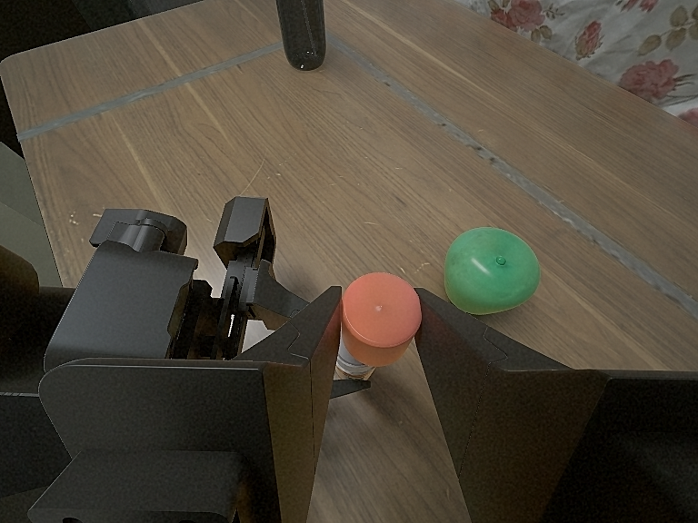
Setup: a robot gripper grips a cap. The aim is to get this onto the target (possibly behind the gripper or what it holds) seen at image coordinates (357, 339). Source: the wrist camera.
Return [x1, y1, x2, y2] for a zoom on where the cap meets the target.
[270, 250, 420, 400]
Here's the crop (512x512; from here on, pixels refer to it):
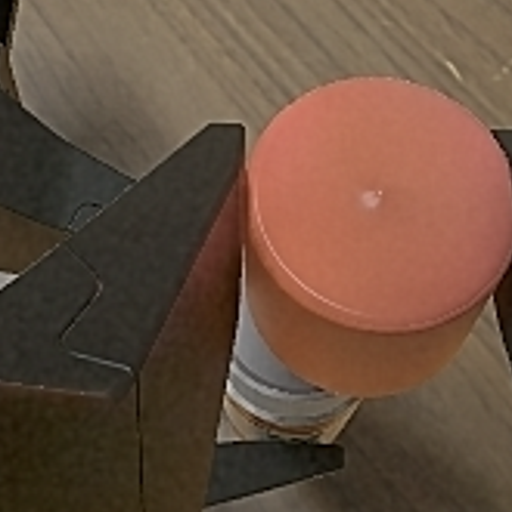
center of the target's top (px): (299, 305)
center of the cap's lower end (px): (360, 277)
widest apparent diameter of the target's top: 187 px
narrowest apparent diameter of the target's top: 181 px
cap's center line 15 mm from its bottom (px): (372, 229)
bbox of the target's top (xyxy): [207, 217, 391, 401]
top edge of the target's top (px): (298, 215)
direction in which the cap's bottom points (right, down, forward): [-0.01, 0.54, 0.84]
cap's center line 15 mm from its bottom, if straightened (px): (373, 243)
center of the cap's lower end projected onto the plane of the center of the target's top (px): (348, 308)
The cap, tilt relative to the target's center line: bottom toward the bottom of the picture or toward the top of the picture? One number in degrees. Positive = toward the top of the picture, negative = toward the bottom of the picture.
-6
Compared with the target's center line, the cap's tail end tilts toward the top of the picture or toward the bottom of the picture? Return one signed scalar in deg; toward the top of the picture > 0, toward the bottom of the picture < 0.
6
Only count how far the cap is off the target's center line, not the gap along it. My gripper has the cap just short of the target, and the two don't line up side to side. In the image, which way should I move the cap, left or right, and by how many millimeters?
Left, 6.6 mm
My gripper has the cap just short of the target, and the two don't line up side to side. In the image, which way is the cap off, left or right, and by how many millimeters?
Right, 6.6 mm
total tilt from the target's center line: 6°
